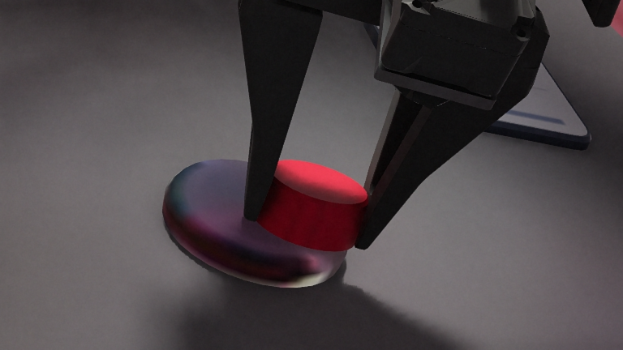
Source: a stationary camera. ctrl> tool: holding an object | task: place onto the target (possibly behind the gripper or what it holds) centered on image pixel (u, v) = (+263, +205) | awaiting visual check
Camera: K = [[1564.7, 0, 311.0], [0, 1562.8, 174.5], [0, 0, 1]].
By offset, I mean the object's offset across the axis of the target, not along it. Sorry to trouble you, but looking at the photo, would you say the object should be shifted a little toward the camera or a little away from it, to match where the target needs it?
away
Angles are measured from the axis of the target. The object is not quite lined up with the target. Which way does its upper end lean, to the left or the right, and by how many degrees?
To the left, 3°
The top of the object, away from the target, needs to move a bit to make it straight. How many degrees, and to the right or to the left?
3° to the right
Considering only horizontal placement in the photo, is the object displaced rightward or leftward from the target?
It's displaced rightward.
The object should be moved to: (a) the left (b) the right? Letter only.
a
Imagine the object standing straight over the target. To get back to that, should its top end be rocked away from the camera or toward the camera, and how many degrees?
Toward the camera, 9 degrees.
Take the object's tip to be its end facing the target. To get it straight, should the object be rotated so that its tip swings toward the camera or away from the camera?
Away from the camera
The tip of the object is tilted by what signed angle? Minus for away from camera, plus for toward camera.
+9°
